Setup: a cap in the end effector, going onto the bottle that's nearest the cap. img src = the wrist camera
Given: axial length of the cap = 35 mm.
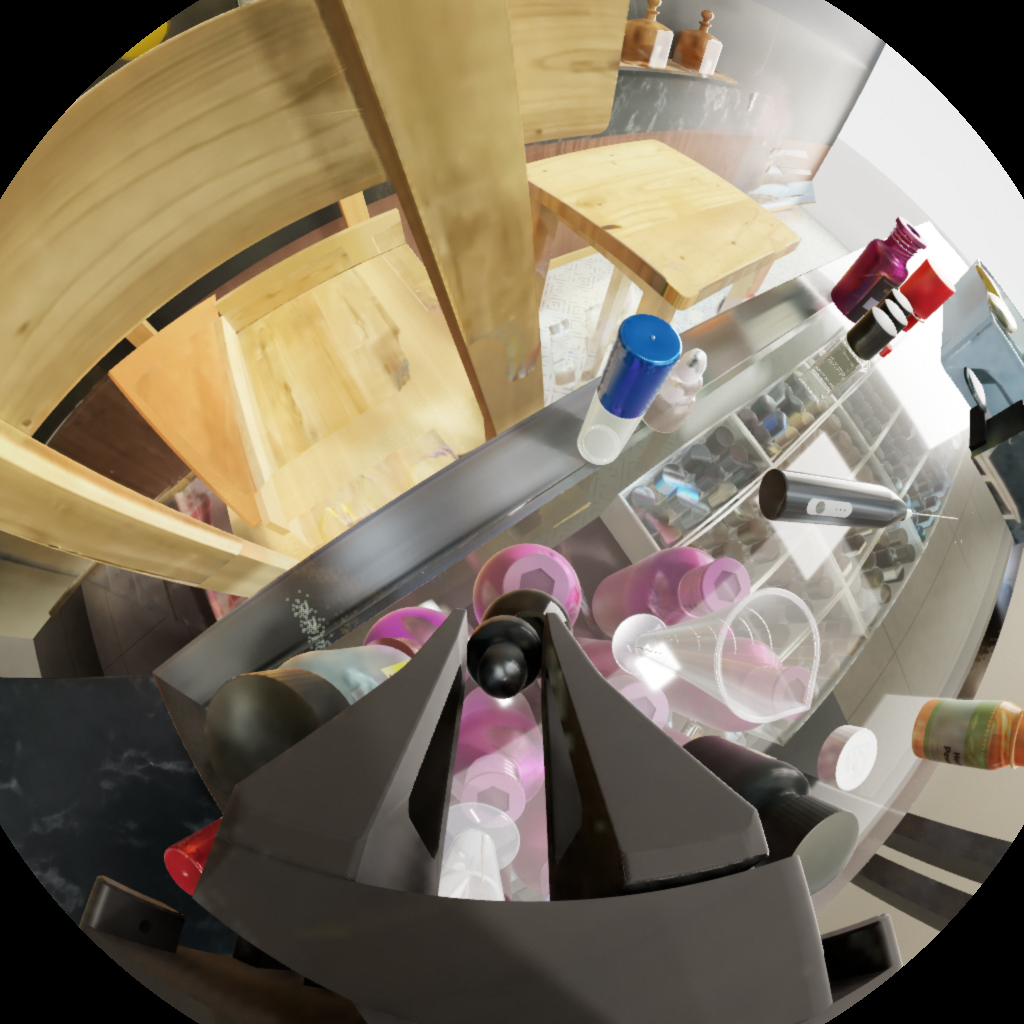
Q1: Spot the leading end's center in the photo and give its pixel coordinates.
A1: (505, 650)

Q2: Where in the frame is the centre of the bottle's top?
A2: (530, 636)

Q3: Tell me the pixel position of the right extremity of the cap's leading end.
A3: (541, 650)

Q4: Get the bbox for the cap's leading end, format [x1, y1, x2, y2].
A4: [469, 614, 541, 684]

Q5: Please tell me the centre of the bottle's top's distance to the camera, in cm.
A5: 13.1 cm

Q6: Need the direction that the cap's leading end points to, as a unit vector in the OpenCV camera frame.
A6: [0.01, 0.13, 0.99]

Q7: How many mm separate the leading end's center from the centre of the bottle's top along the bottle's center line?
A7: Can't tell exactly from nearly end-on: probably 0 to 7 mm. A side view would help.

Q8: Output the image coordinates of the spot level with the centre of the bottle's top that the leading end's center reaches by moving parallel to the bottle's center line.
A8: (505, 649)

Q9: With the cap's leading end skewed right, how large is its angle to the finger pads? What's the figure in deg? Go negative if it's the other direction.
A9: 1

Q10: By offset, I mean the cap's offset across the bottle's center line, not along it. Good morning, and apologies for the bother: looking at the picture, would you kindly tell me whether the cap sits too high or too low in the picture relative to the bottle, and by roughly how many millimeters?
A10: Too low, by 3.9 mm

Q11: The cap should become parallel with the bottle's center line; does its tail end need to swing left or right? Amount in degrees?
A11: 2° right

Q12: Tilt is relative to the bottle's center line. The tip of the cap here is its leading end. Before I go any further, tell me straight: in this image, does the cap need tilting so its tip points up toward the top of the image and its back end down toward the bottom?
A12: No

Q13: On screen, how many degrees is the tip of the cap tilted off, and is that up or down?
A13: 8°, up
